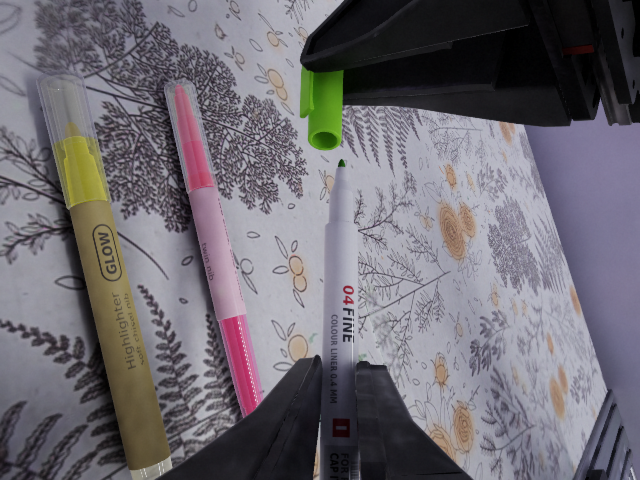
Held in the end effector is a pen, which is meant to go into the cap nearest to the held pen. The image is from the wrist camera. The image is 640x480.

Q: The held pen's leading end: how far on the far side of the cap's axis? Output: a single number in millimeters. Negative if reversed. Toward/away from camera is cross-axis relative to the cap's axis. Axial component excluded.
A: 0.1
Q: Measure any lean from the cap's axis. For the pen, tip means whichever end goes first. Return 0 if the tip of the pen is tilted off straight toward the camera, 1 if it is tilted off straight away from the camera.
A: 0
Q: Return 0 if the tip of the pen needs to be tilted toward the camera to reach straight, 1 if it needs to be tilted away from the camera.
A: 1
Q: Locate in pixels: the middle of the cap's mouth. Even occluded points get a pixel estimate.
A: [324, 140]
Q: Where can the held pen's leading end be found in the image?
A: [341, 159]
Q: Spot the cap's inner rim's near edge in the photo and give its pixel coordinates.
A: [324, 131]
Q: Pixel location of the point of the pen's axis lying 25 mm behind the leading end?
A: [341, 231]
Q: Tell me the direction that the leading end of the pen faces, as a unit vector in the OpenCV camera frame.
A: [0.02, -0.93, 0.35]
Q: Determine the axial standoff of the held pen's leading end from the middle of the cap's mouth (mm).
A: 7.4
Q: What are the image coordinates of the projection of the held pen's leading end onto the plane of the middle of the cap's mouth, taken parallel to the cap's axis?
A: [342, 140]
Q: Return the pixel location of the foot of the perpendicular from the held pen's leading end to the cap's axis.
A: [323, 158]
